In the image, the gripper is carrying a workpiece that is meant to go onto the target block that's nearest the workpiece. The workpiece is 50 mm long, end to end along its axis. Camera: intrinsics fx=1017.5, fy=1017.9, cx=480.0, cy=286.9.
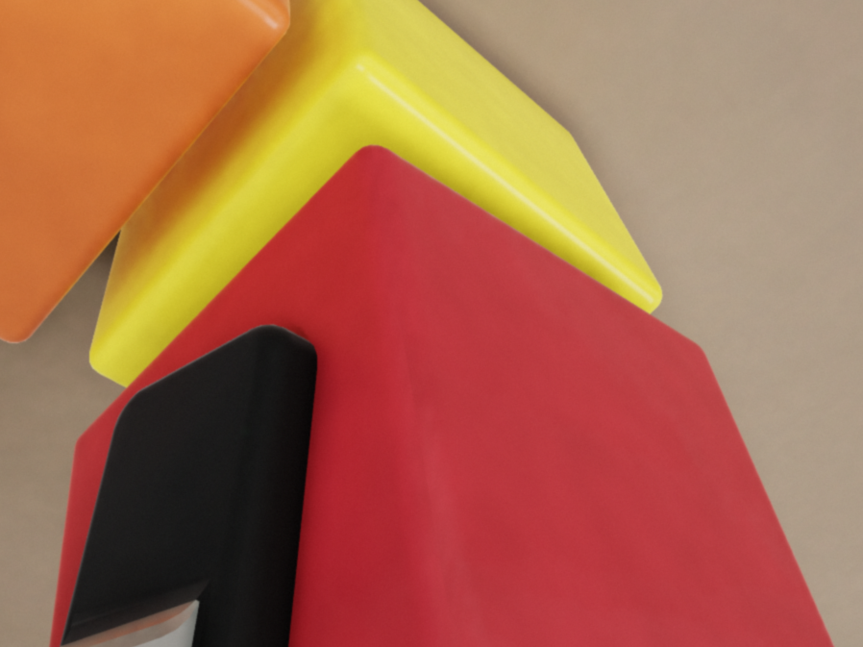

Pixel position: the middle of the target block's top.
[387, 335]
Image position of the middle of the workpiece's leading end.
[398, 387]
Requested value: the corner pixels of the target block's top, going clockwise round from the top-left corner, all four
[361, 48], [672, 301], [406, 543], [80, 371]
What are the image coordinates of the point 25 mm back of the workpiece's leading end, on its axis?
[430, 594]
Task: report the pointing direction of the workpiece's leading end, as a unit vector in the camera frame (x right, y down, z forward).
[-0.18, -0.70, 0.69]
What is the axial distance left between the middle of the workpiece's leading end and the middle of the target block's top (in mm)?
10.1 mm
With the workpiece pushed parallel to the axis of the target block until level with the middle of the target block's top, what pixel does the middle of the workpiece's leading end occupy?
[390, 334]
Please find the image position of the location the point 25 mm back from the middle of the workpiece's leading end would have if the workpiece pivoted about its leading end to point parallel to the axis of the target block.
[426, 559]
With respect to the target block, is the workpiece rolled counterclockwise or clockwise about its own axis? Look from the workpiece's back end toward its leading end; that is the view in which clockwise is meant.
counterclockwise
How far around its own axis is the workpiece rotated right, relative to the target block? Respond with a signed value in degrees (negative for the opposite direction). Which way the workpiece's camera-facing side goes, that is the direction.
-2
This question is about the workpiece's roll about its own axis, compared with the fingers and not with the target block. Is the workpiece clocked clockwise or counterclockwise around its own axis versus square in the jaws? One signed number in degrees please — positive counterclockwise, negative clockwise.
+5
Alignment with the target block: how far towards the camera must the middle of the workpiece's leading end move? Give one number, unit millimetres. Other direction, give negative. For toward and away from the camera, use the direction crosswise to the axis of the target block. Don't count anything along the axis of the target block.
0.0
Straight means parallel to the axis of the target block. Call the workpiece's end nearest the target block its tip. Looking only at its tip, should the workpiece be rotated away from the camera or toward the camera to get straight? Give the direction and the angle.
Away from the camera, 12°
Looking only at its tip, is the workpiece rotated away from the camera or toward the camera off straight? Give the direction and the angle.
Toward the camera, 12°
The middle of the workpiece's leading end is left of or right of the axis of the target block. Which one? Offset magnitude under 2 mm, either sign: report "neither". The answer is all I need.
neither
